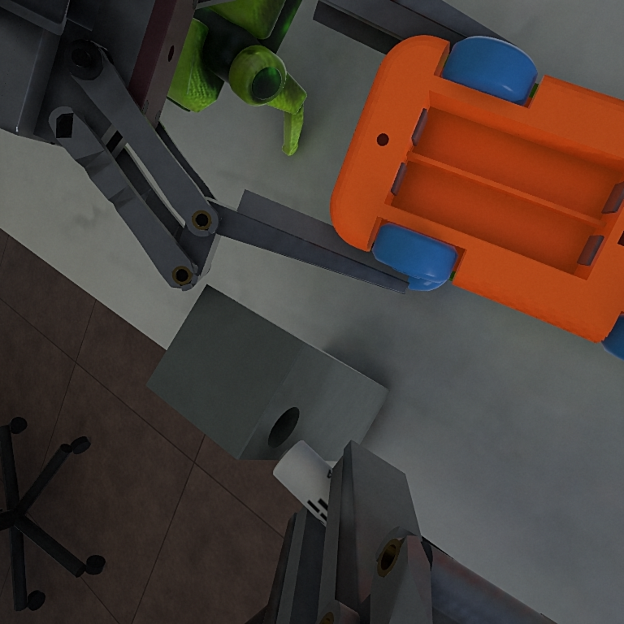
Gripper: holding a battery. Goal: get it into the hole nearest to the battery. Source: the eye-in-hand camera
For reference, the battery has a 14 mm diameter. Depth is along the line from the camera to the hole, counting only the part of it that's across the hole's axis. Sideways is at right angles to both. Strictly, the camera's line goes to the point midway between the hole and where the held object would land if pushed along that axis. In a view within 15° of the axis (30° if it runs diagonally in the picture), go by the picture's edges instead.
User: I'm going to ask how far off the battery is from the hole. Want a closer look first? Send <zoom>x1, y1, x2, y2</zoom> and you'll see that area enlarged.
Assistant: <zoom>220, 360, 390, 530</zoom>
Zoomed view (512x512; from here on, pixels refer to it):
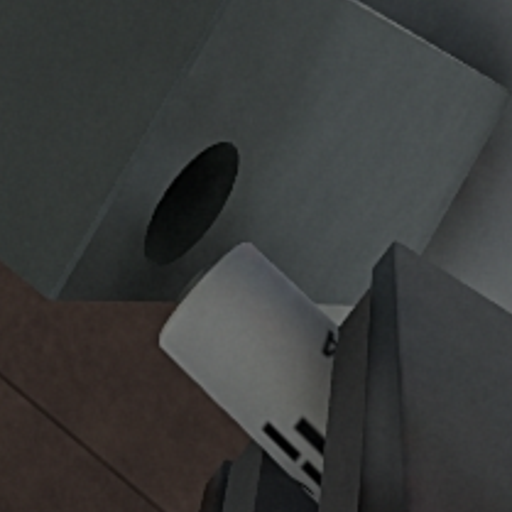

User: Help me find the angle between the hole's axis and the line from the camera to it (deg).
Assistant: 66.4°

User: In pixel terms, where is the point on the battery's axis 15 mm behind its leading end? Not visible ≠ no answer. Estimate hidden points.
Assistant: (298, 383)

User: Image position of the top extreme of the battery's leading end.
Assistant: (236, 233)

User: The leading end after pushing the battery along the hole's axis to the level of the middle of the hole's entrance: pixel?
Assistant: (169, 263)

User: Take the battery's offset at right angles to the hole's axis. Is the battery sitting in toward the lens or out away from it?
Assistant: out

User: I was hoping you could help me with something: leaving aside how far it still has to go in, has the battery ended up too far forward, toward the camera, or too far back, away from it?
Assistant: back

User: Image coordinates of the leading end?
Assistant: (193, 282)

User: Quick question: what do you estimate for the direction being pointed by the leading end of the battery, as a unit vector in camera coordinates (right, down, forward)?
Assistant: [-0.74, -0.61, 0.28]

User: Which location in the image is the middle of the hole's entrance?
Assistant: (192, 204)

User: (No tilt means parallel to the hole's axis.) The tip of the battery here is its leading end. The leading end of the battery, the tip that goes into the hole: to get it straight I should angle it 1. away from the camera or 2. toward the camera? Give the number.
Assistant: 1

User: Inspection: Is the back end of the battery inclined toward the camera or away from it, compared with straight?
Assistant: The back end is inclined 13.6° away from the camera.

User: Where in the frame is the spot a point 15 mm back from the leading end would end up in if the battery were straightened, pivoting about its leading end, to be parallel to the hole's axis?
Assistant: (304, 365)
